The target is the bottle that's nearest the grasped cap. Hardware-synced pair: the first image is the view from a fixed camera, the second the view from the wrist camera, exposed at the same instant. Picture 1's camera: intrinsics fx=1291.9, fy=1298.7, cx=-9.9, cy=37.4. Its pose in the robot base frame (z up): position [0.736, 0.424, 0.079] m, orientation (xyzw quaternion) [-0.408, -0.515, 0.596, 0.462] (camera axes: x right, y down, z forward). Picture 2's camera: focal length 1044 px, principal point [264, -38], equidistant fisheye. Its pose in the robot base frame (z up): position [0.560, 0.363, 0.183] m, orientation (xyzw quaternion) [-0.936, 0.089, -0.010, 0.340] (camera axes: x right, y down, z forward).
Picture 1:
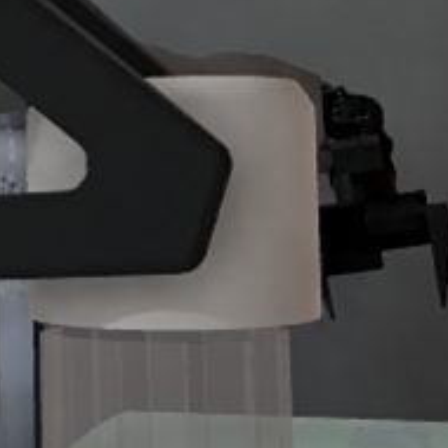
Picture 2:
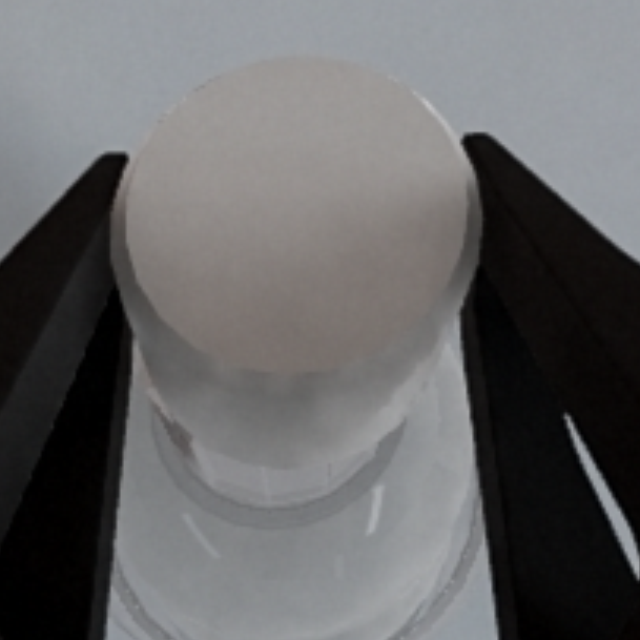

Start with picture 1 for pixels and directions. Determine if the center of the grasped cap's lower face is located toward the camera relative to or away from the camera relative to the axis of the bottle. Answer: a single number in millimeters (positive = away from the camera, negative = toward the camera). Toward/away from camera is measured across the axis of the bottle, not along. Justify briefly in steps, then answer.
Picture 1: bottom at [171, 314], bottle at [164, 331]
Picture 2: bottom at [294, 314], bottle at [271, 336]
Let g be the gap along the axis, d the offset away from picture 1's camera, and s the offset to the right in picture 1
s ≈ 1.0 mm
In picture 1 it looks 2.1 mm out along the axis: 1.0 g + 0.08 d = 2.1
In picture 2 it looks 3.0 mm across the axis (right is positive): -0.98 d - 0.18 s = 3.0
Solving: g = 2.4 mm, d = -3.2 mm
Final answer: -3.2
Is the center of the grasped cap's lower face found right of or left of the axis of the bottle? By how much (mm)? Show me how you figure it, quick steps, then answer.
Bottom at [171, 314], bottle at [164, 331]
Gap along the axis ≈ 2.3 mm
Pushed straight on, it lands at [171, 333]
Its miss has a component of 7.6 px right
Scale that way ≈ 7.8 px/mm
Offset = 7.6 / 7.8 = 1.0 mm
Final answer: Right, 1.0 mm
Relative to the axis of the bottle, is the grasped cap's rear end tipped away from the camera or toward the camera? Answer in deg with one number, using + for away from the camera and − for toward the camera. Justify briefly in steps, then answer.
If it were straight, the grasped cap would be seen about 86° from end-on
It's seen about 85° from end-on
Its rear end leans 86 - 85 = 1° toward the camera, so its bottom points away from the camera
Final answer: -1
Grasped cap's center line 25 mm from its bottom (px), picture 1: [164, 118]
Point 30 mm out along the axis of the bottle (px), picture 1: [157, 101]
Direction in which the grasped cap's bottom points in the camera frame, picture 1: [0.02, 0.99, -0.12]
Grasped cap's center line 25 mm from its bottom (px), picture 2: [296, 225]
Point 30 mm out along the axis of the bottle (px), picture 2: [259, 231]
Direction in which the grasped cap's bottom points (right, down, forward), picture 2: [0.02, 0.64, 0.77]
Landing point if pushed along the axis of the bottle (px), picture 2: [294, 321]
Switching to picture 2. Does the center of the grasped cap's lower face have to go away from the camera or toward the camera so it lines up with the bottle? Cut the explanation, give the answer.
Toward
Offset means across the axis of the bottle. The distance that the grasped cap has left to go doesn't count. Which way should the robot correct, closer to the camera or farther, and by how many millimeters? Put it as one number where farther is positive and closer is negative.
-1.7 mm
